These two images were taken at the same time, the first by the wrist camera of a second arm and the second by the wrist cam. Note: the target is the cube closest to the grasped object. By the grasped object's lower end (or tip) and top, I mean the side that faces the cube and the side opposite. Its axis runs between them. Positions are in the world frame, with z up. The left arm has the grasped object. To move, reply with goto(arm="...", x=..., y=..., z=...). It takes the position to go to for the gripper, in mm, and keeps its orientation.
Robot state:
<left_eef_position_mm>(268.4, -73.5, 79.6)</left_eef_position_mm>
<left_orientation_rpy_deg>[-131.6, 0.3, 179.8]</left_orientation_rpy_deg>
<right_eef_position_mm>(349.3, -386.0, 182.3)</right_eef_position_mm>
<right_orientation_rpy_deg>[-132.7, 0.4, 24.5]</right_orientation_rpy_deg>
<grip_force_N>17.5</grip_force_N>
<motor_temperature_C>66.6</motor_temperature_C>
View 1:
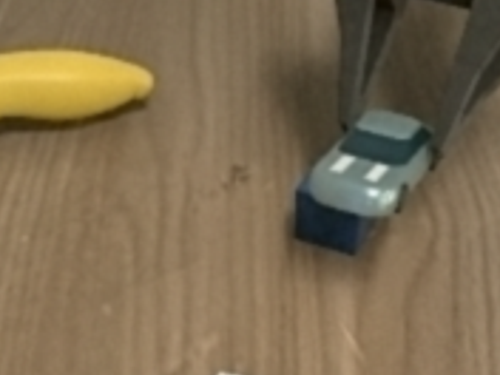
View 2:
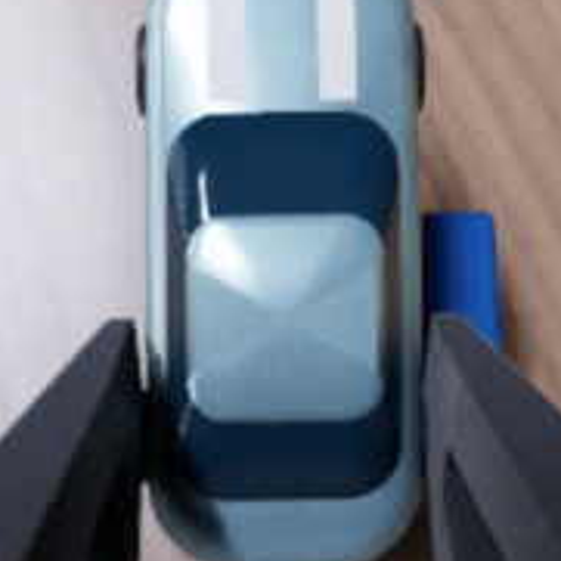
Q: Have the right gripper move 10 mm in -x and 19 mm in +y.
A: goto(arm="right", x=339.3, y=-367.0, z=182.3)
